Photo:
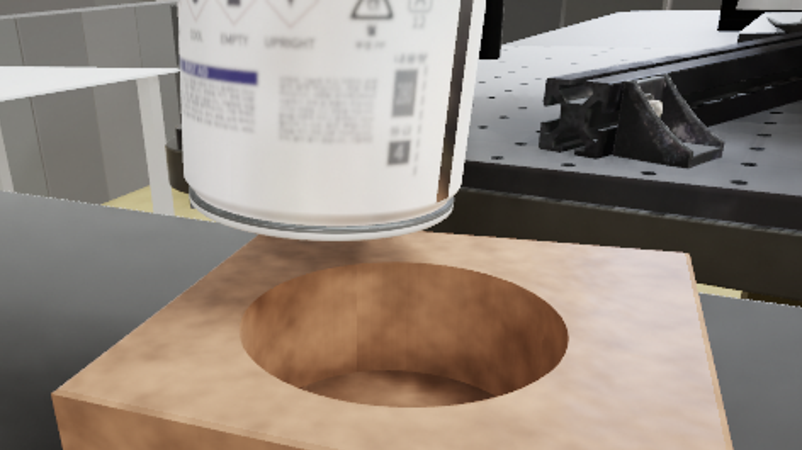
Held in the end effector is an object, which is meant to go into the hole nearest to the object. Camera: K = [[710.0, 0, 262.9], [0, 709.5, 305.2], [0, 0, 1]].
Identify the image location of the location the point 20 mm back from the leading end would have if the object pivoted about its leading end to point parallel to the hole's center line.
(317,106)
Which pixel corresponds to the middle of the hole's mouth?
(397,320)
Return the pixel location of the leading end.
(319,197)
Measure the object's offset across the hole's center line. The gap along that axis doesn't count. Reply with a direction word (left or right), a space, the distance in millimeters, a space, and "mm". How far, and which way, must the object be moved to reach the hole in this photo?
right 15.9 mm
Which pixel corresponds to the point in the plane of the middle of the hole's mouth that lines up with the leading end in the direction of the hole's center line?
(321,264)
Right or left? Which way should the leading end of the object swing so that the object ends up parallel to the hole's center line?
right
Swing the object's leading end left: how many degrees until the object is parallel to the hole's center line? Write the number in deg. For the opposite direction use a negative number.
-4
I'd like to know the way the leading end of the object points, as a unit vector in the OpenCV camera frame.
[-0.01, 0.90, 0.43]
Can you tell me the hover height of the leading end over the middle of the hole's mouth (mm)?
16.2
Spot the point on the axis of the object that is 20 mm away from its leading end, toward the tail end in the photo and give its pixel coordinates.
(324,106)
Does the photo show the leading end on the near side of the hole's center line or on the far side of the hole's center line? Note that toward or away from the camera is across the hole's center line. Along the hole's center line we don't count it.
far side
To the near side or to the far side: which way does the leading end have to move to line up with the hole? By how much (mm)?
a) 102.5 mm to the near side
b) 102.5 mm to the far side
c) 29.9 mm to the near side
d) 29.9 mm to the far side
c
